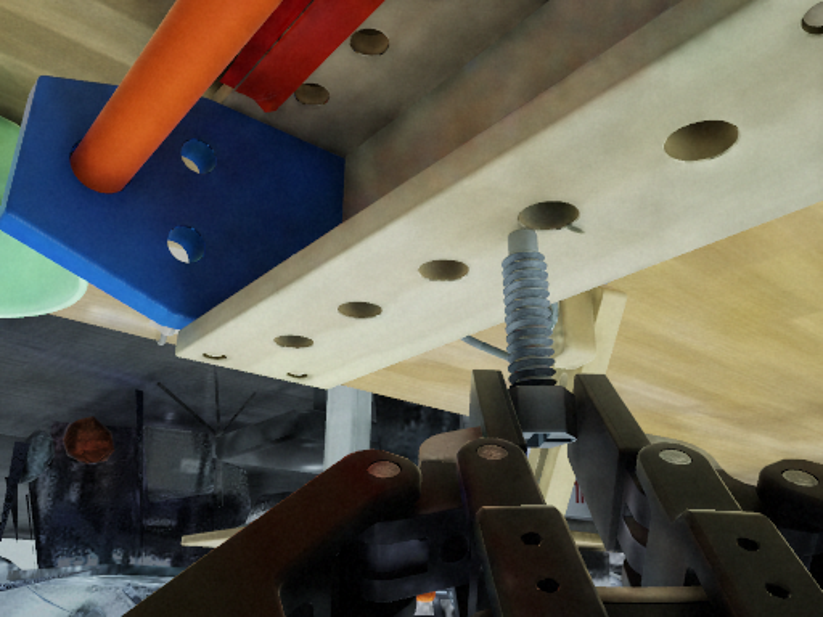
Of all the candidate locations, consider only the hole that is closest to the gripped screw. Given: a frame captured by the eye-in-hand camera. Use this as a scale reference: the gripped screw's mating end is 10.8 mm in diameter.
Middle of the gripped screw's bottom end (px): [522, 234]
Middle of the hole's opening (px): [548, 216]
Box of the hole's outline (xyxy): [519, 201, 578, 230]
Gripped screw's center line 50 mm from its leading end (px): [536, 435]
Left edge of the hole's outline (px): [518, 219]
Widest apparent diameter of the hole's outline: 60 px
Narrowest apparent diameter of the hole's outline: 29 px
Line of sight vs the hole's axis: 61°
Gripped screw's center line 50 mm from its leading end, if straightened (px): [532, 434]
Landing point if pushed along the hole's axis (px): [521, 224]
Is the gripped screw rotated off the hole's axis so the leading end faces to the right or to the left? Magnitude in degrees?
Left, 1°
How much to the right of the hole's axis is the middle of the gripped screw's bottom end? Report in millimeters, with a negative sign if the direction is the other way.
-7
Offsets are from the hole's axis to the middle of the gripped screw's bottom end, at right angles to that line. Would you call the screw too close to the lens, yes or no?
No
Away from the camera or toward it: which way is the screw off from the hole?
away
